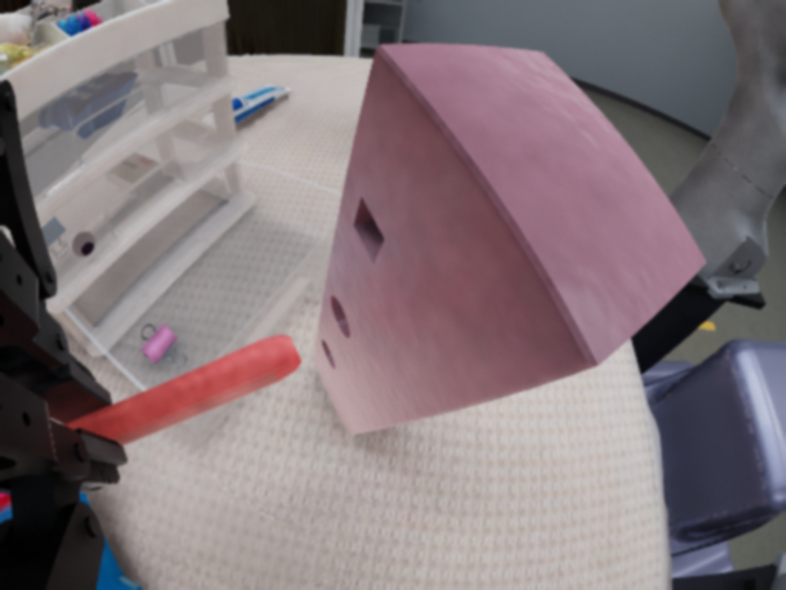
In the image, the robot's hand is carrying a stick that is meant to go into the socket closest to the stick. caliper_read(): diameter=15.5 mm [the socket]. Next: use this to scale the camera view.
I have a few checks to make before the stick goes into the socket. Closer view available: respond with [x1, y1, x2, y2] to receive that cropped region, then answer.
[120, 180, 400, 460]
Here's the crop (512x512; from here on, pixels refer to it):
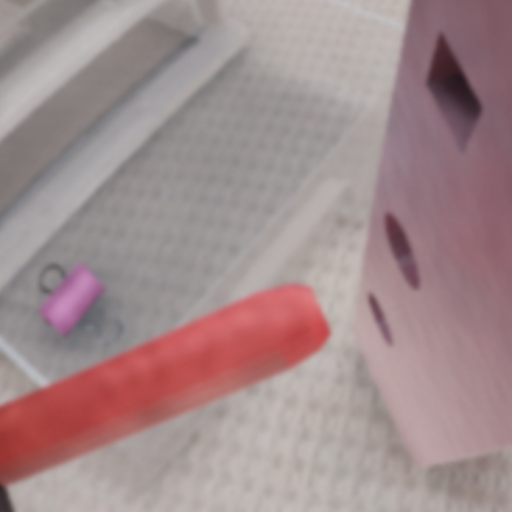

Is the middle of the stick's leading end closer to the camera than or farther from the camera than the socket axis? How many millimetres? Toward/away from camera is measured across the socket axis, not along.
Can't tell exactly from this view: somewhere between 8 mm closer and 2 mm farther. I'd look again from closer, or from another side.

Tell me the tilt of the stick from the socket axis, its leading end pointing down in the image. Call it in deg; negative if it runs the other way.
-1

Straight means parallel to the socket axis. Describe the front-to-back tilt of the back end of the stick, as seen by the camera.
Leaning away from the camera

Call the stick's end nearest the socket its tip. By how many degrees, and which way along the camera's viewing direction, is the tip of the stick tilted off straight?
5° toward the camera
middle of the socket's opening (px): (401, 251)
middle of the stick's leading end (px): (322, 310)
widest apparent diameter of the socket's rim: 83 px
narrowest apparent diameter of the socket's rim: 19 px
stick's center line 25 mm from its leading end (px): (195, 363)
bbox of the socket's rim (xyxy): [384, 211, 419, 289]
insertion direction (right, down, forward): [0.86, -0.34, 0.37]
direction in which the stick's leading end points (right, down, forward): [0.88, -0.36, 0.29]
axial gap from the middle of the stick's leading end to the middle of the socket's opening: 18 mm
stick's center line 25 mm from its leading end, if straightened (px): (192, 361)
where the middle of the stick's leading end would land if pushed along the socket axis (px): (414, 273)
